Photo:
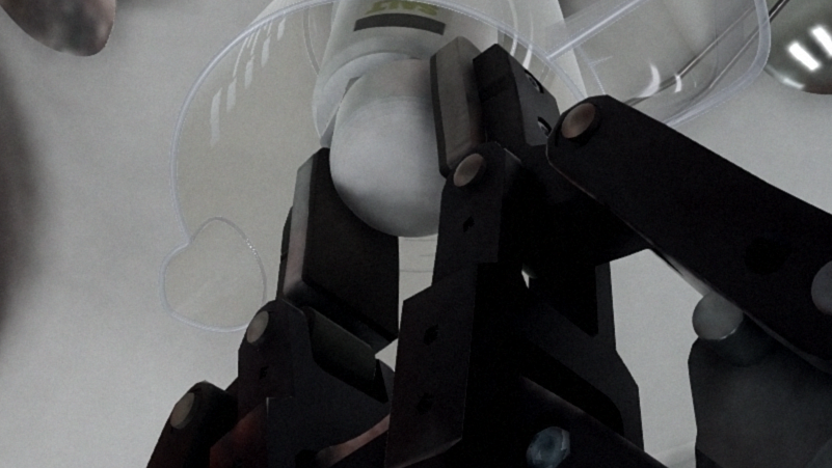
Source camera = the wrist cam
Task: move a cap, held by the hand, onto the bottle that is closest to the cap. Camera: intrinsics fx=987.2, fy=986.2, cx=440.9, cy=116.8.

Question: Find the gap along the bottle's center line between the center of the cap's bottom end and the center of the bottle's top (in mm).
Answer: 5.1 mm
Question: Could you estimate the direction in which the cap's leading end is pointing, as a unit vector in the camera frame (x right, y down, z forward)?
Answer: [0.11, -0.41, 0.90]
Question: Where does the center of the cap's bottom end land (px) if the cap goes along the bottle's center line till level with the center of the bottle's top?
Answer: x=420, y=125
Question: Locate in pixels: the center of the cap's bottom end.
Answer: x=417, y=137
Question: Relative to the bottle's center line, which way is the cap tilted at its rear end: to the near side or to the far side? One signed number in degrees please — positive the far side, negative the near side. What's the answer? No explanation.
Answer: -2
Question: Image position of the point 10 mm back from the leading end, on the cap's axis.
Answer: x=410, y=161
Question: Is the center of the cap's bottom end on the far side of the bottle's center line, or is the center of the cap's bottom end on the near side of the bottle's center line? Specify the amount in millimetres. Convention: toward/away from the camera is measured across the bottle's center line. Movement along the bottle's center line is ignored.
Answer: near side, 7.4 mm
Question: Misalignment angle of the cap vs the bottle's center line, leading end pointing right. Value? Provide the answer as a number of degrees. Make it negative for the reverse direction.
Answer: 2
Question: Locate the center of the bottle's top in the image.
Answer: x=384, y=150
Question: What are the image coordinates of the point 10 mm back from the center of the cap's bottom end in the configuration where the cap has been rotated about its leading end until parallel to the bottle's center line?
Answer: x=412, y=163
